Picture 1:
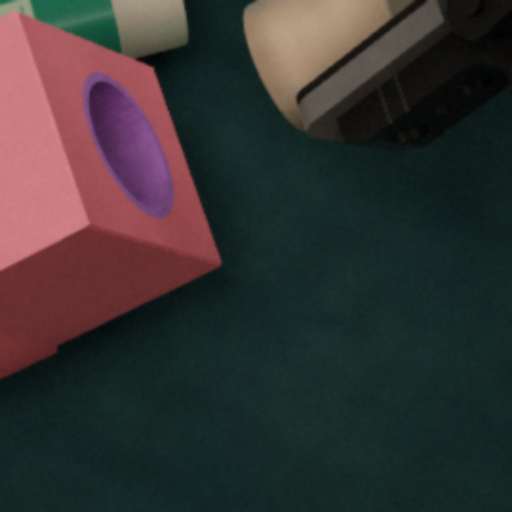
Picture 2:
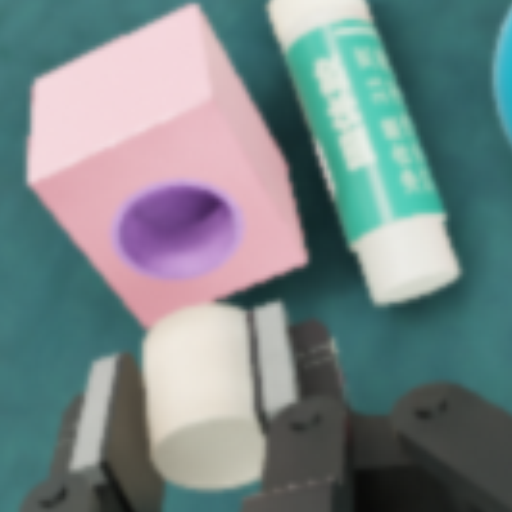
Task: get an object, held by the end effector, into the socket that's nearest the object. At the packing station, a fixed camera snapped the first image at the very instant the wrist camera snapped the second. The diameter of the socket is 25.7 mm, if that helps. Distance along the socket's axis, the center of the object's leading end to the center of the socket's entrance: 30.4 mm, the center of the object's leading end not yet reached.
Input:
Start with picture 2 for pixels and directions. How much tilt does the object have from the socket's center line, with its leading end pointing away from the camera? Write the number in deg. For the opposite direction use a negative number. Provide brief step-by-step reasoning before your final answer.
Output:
If it were straight, the object would be seen about 49° from end-on
It's seen about 51° from end-on
Its tail end leans 51 - 49 = 2° further from the camera, so its leading end points nearer to the camera
So: -2

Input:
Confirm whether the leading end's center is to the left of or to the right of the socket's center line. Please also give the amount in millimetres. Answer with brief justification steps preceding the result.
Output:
Leading end at (205, 346), socket at (177, 231)
Gap along the axis ≈ 30.4 mm
Pushed straight in, it lands at (193, 242)
Its miss has a component of 14.3 px to the right
Scale that way ≈ 4.58 px/mm
Offset = 14.3 / 4.58 = 3.1 mm
So: 3.1 mm right

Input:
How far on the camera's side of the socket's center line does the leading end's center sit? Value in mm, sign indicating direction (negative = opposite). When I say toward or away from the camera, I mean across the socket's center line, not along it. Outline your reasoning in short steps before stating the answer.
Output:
Picture 2: leading end at (205, 346), socket at (177, 231)
Picture 1: leading end at (278, 68), socket at (129, 145)
Let g be the gap along the axis, d the offset away from picture 2's camera, and s the offset to the right in picture 2
s ≈ 3.1 mm
In picture 2 it looks 23.0 mm out along the axis: 0.67 g + 0.74 d - 0.01 s = 23.0
In picture 1 it looks 30.0 mm out along the axis: 0.93 g + 0.27 d + 0.25 s = 30.0
Solving: g = 30.4 mm, d = 3.6 mm
So: -3.6
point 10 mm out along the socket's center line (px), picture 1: (174, 121)
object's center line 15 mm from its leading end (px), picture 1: (352, 32)
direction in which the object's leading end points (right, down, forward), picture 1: [-0.83, 0.39, 0.40]
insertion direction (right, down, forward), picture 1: [-0.81, 0.40, 0.42]
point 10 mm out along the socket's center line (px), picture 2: (181, 263)
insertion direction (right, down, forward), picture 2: [-0.13, -0.76, 0.64]
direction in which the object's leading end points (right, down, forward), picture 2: [-0.13, -0.78, 0.61]
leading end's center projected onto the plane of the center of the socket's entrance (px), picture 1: (138, 141)
